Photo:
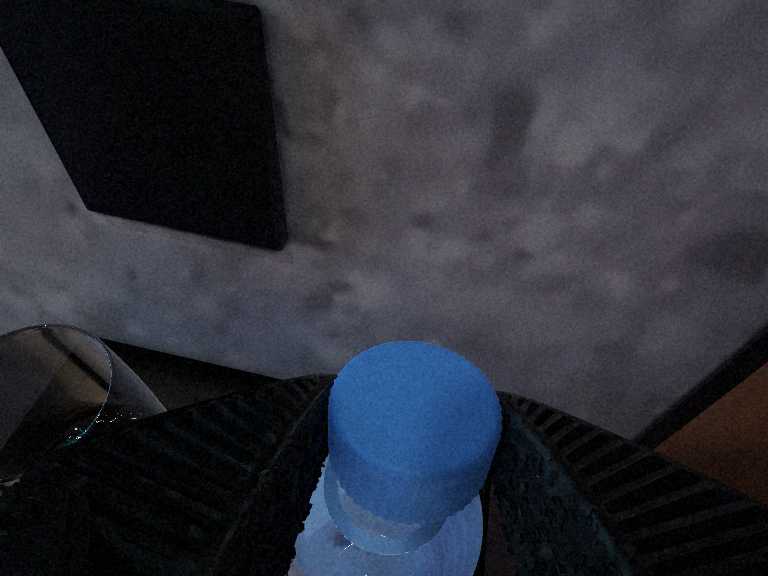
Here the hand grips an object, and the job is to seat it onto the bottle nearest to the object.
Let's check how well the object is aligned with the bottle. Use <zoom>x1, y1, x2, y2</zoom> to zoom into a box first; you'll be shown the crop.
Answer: <zoom>260, 266, 570, 576</zoom>
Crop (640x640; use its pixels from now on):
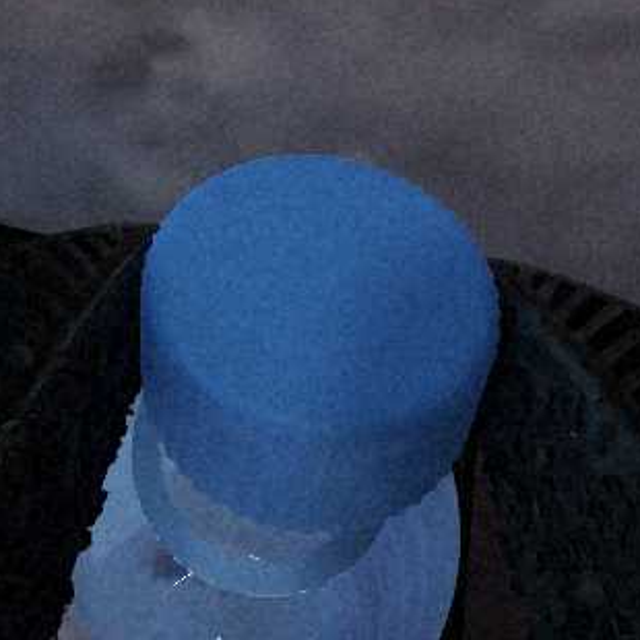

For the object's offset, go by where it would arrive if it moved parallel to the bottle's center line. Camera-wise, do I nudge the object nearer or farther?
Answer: farther

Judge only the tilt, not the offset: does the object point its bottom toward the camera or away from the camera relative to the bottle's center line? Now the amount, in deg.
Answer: 14 degrees toward

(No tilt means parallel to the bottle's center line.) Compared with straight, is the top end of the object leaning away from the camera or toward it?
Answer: Away

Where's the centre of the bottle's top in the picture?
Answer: x=272, y=416

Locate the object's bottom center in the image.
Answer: x=306, y=371

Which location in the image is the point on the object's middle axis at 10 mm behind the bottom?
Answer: x=317, y=302

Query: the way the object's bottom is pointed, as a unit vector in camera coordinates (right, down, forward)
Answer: [-0.07, 0.79, 0.61]

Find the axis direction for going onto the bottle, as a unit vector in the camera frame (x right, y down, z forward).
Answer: [-0.06, 0.62, 0.78]

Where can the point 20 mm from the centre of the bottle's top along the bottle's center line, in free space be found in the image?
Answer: x=287, y=345

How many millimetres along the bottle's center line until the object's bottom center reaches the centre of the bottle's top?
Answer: 23 mm

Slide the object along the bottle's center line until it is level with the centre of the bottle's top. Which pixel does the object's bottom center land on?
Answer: x=286, y=449

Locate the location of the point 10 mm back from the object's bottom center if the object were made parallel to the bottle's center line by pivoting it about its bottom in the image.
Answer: x=317, y=327
